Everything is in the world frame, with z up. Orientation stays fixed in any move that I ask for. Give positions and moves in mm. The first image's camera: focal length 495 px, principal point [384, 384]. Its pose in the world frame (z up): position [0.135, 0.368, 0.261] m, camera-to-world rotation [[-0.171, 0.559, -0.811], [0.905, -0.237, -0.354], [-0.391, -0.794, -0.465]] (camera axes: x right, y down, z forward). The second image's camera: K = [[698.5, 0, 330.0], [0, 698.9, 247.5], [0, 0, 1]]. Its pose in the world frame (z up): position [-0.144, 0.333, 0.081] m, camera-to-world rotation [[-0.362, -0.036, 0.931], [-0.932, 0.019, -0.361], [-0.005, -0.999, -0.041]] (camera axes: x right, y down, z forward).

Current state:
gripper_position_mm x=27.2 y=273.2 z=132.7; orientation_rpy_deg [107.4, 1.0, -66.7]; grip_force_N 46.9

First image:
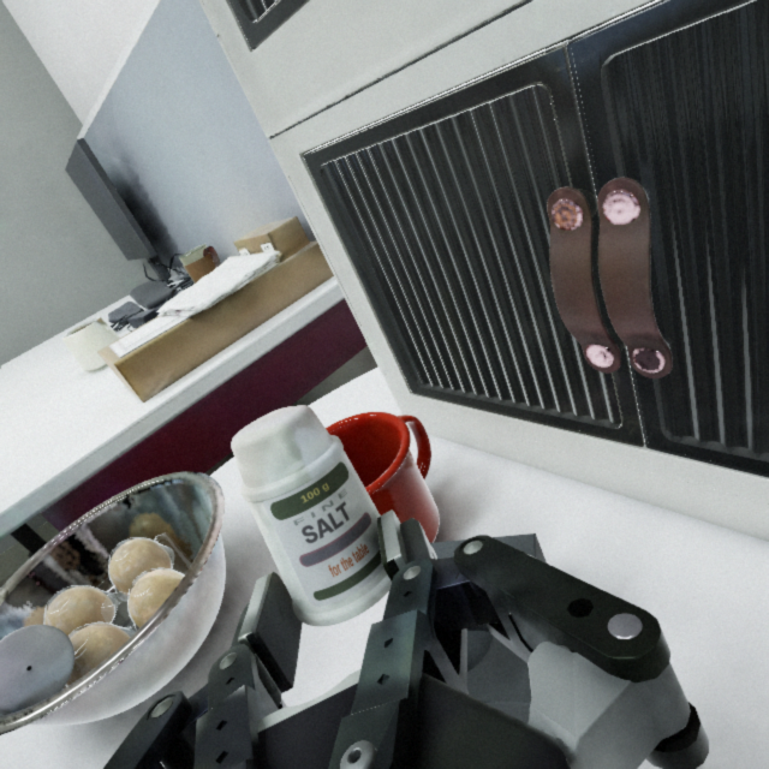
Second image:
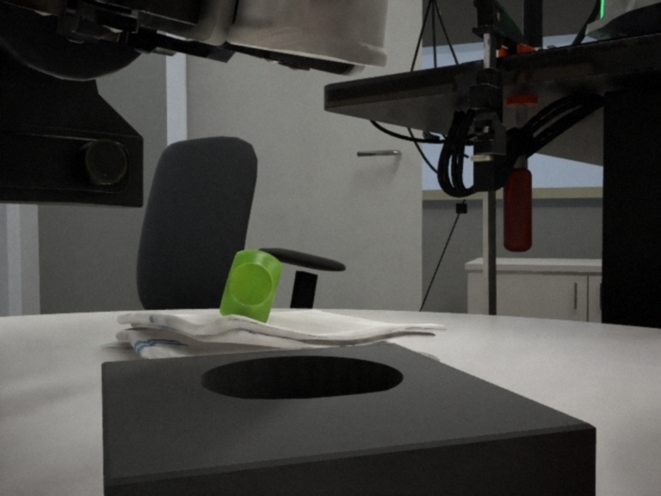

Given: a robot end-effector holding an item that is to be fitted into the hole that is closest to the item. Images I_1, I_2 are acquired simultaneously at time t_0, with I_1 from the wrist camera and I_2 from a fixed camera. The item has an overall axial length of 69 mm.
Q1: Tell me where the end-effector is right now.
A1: x=27.2 y=273.2 z=132.7
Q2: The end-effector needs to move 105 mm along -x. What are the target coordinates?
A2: x=-77.8 y=273.2 z=132.7
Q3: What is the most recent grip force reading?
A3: 46.9 N
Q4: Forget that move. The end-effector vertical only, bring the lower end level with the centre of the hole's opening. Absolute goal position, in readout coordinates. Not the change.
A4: x=27.2 y=273.2 z=55.3
